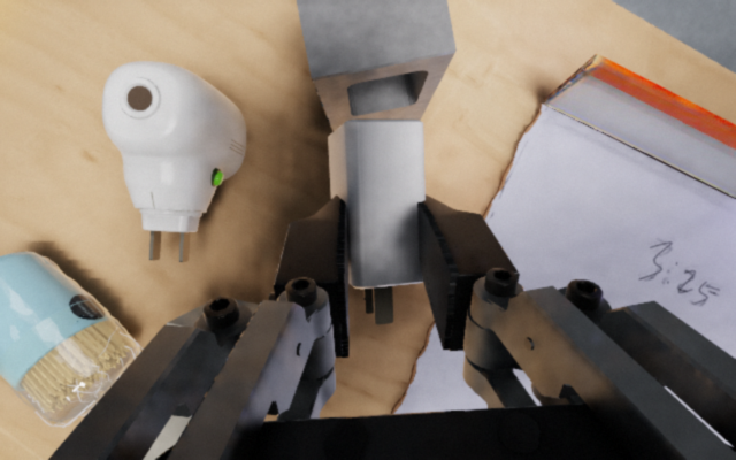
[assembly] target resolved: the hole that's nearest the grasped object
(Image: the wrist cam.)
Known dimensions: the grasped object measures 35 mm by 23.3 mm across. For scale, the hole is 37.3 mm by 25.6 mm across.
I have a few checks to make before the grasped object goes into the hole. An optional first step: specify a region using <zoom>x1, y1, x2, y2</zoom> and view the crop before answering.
<zoom>200, 0, 600, 400</zoom>
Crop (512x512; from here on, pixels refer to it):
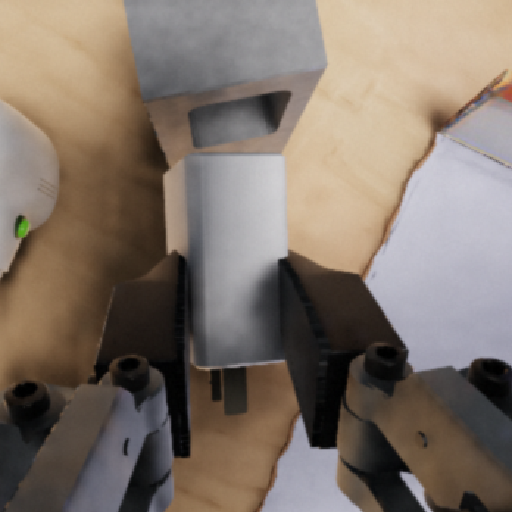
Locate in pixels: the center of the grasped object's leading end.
(218, 163)
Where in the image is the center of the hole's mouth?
(237, 123)
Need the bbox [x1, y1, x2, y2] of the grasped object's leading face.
[161, 150, 290, 172]
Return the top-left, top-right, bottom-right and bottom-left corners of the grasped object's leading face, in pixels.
(161, 172), (186, 150), (290, 150), (242, 172)
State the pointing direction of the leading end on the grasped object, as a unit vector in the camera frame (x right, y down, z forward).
[-0.04, -0.99, -0.11]
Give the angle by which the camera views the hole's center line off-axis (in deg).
74 degrees
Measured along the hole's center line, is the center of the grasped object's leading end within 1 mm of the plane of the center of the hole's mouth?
No
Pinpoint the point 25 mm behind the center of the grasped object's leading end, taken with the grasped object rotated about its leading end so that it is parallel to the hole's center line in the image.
(238, 262)
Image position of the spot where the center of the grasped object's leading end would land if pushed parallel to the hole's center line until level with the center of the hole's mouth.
(209, 113)
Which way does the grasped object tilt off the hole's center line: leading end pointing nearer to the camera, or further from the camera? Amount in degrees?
Nearer, 4 degrees
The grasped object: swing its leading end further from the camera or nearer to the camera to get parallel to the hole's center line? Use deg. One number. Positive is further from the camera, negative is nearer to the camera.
4
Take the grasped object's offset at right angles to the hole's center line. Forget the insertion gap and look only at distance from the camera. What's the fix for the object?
Move it away from the camera.
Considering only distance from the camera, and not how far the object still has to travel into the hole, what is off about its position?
It is too close to the camera
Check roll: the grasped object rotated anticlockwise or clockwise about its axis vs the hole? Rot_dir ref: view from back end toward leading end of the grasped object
Clockwise
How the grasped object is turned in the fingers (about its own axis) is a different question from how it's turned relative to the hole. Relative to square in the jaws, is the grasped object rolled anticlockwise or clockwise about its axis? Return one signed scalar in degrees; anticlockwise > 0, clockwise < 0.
-13
